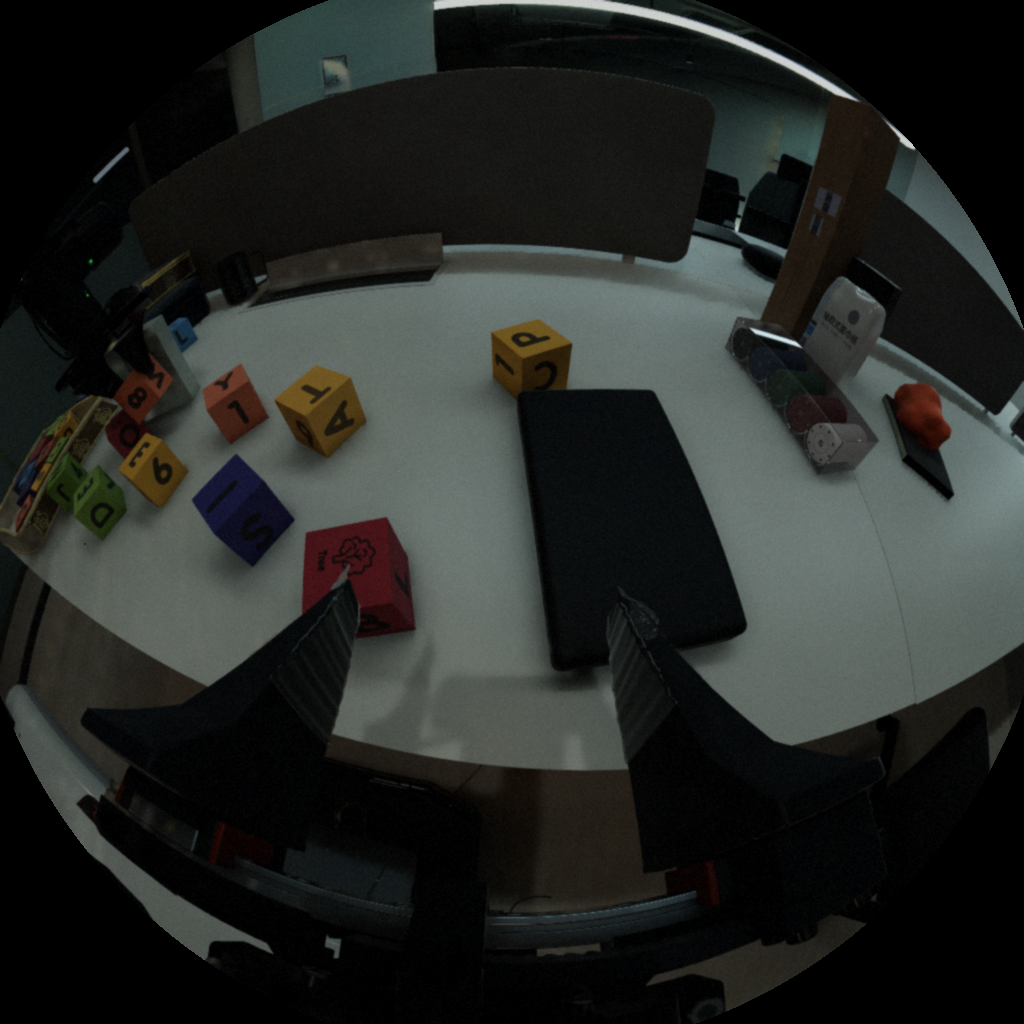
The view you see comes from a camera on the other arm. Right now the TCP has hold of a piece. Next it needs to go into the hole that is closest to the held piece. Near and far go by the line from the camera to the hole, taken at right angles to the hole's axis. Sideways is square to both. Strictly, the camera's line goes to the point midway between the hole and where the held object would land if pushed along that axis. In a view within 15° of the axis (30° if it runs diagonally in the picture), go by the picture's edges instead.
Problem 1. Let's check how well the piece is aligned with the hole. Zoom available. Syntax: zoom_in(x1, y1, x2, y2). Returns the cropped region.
zoom_in(100, 320, 210, 430)
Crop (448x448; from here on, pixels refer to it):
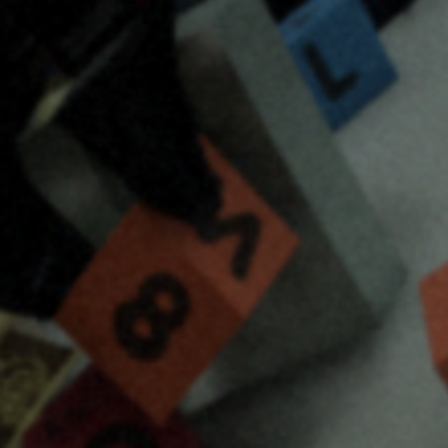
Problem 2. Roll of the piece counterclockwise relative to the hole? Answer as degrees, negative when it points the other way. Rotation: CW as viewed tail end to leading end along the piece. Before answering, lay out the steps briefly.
Across its leading end, its midline runs from (157, 188) to (256, 292)
Matched to the hole, that would run from (174, 173) to (240, 306)
So it's rolled about 19° counterclockwise
So: 19
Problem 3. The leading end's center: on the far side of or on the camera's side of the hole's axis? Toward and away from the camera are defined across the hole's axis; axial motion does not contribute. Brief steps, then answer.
Leading end at (206, 240), hole at (168, 185)
Gap along the axis ≈ 16.4 mm
Pushed straight in, it lands at (227, 208)
Its miss has a component of 20.5 px towards the camera
Scale that way ≈ 2.38 px/mm
Offset = 20.5 / 2.38 = 8.6 mm
So: Camera's side
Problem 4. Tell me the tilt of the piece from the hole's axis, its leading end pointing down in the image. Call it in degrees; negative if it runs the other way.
4
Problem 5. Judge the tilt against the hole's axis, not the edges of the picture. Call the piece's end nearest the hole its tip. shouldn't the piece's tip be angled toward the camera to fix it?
yes
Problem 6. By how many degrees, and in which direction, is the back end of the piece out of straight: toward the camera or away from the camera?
11°, toward the camera
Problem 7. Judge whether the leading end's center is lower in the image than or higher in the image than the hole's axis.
Lower
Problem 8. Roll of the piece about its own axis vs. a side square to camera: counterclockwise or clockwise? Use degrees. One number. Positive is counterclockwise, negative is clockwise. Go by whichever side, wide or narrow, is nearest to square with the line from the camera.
0
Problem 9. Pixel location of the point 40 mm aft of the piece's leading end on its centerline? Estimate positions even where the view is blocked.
(158, 303)
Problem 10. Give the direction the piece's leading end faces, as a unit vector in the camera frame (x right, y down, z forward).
[-0.39, -0.69, 0.61]
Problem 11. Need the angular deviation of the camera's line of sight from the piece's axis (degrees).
34°
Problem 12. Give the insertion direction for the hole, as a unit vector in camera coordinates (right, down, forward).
[-0.25, -0.82, 0.52]
